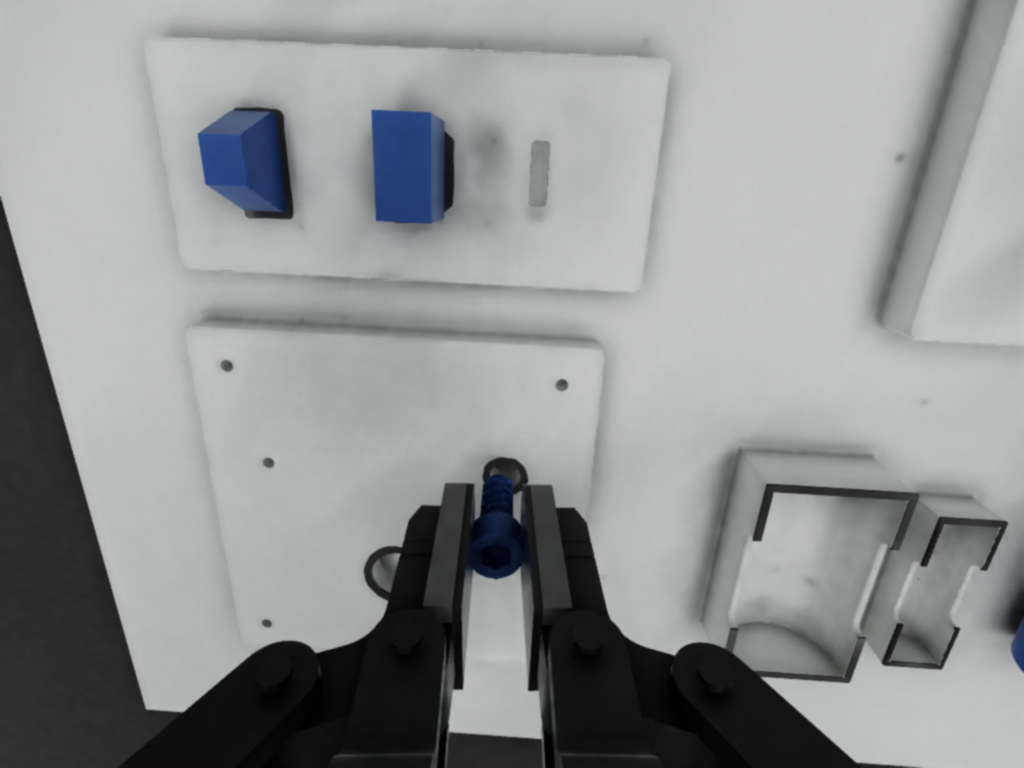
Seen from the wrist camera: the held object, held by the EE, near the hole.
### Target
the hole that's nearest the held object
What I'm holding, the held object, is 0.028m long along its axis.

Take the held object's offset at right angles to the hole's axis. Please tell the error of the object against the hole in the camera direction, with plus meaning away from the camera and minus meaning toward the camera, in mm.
-1.5 mm
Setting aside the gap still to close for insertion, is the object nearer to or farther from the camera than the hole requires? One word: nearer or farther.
nearer
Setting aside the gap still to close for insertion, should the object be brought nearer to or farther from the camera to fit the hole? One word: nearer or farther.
farther
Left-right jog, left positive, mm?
-1.7 mm
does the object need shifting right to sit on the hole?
yes
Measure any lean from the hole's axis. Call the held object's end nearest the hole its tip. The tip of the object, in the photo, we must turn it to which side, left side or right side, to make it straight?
right
